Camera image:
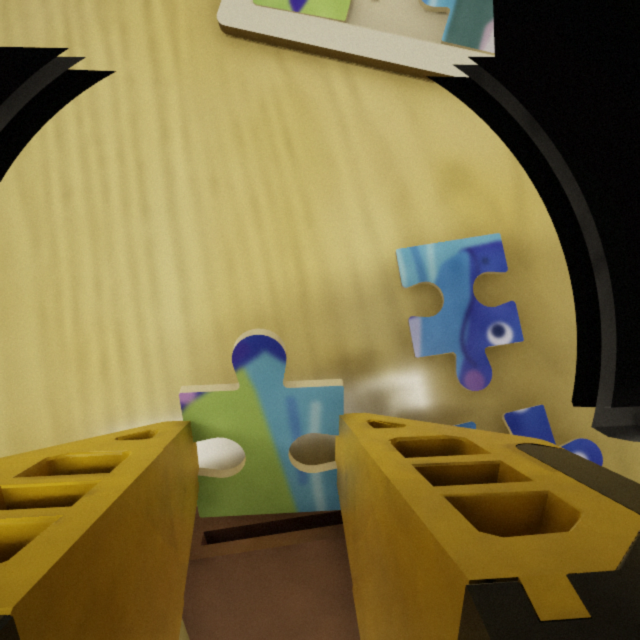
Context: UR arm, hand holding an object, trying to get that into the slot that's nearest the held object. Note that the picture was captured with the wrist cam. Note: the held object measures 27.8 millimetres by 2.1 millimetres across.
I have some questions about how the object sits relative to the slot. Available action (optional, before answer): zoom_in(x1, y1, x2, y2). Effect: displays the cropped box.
zoom_in(130, 270, 460, 600)
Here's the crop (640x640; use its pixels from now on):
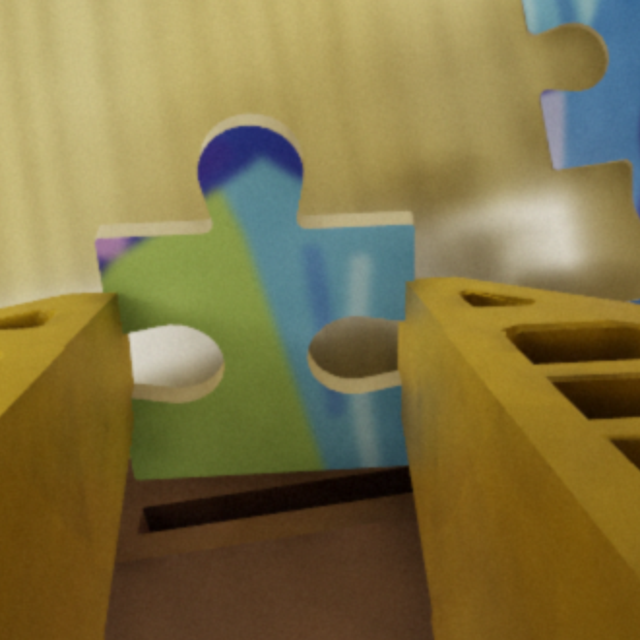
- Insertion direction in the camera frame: [0.14, 0.91, 0.39]
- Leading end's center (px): (275, 464)
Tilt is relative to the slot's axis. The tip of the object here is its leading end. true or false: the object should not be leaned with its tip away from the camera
true
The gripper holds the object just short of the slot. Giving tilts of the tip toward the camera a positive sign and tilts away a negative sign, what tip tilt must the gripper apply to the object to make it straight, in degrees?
+6°
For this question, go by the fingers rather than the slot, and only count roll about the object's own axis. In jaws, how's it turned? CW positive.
+2°
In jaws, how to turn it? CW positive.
-2°
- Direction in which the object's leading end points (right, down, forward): [0.02, 0.88, 0.47]
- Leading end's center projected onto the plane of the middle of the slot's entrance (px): (284, 502)
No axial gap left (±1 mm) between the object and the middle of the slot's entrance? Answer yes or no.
No
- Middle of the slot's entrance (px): (280, 499)
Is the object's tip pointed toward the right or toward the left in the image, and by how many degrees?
Toward the left, 6°
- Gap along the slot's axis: 5.0 mm
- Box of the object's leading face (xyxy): [134, 449, 413, 480]
